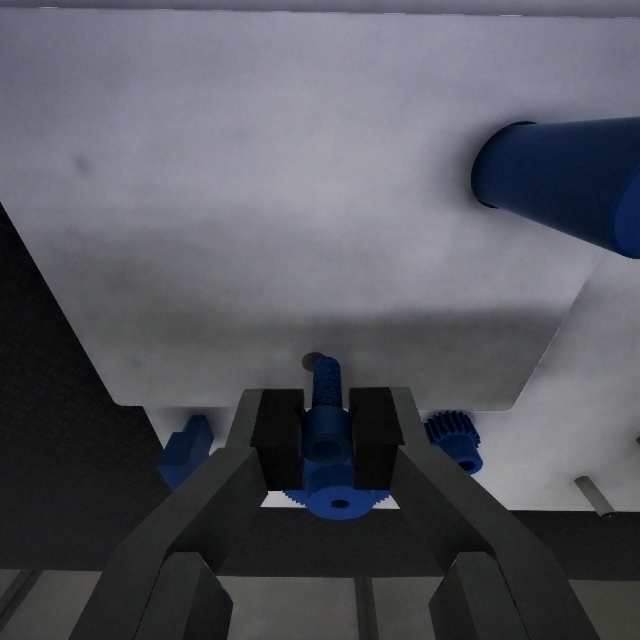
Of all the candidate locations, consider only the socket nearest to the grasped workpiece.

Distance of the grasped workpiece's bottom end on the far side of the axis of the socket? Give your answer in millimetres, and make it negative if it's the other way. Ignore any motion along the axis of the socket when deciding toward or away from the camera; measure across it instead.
-4.0
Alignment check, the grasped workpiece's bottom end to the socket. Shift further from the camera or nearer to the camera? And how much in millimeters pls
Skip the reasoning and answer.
Further, 4.0 mm
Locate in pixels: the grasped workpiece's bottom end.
(327, 366)
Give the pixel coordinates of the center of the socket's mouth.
(314, 362)
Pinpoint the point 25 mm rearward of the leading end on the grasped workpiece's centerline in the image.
(327, 439)
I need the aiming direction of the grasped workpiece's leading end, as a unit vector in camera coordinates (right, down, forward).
[0.02, -0.55, 0.83]
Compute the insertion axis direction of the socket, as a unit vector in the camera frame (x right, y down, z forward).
[0.01, -0.54, 0.84]
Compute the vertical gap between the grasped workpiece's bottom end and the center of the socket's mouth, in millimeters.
6.2 mm
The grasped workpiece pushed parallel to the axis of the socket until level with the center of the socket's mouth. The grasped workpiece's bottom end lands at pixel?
(326, 353)
